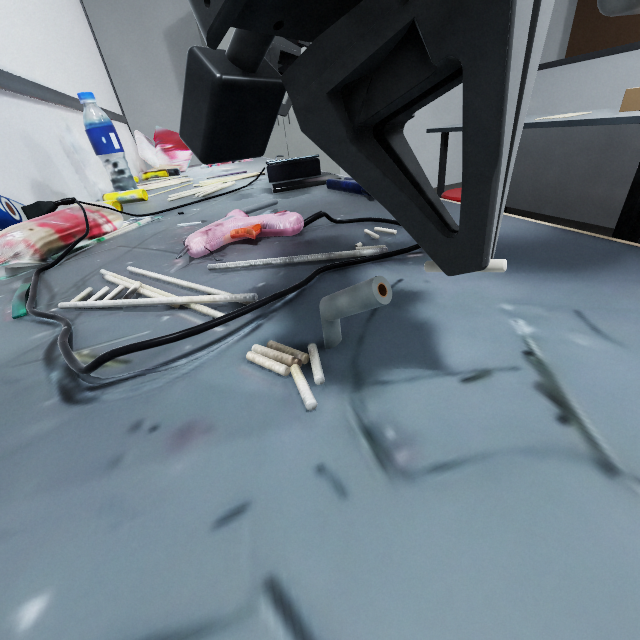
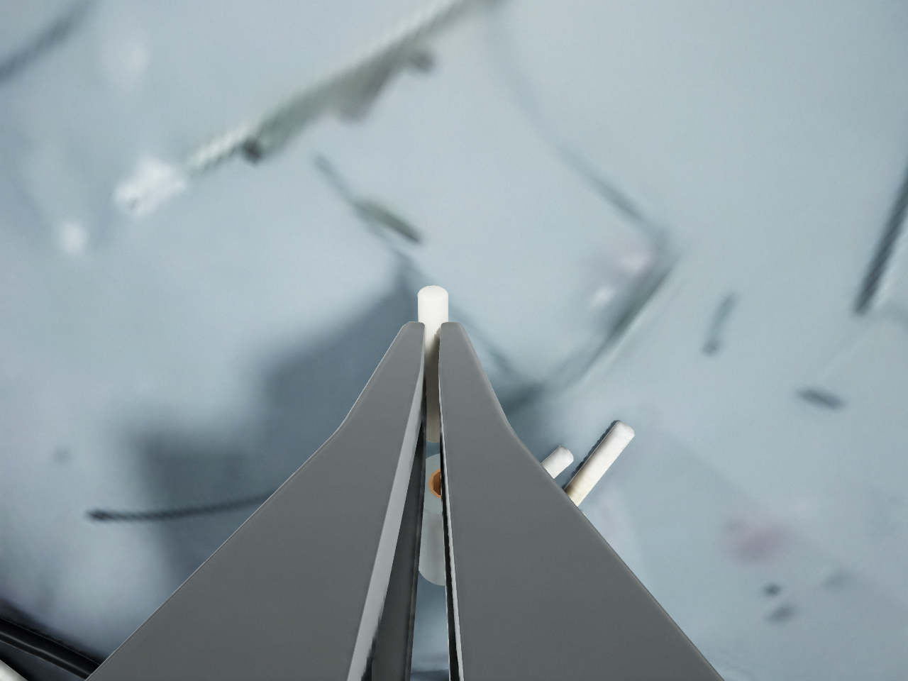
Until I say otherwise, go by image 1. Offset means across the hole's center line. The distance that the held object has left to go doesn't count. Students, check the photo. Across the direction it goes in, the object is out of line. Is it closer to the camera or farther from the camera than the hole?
Farther

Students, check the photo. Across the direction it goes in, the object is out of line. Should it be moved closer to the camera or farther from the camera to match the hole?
Closer

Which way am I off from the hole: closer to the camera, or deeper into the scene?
Deeper into the scene.

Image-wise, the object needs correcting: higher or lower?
Lower

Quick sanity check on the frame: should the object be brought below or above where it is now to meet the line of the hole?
Below

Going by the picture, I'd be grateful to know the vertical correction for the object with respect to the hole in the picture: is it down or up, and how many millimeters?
Down, 3 mm

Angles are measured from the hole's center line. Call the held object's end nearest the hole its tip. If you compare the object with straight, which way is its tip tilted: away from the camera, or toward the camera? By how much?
Toward the camera, 5 degrees

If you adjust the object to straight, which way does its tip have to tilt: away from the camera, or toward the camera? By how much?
Away from the camera, 5 degrees

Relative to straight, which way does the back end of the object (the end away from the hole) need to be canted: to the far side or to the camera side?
Camera side

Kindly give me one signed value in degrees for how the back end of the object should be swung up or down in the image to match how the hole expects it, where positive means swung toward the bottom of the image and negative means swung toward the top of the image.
-19°

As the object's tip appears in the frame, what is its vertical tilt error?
Tip tilted up
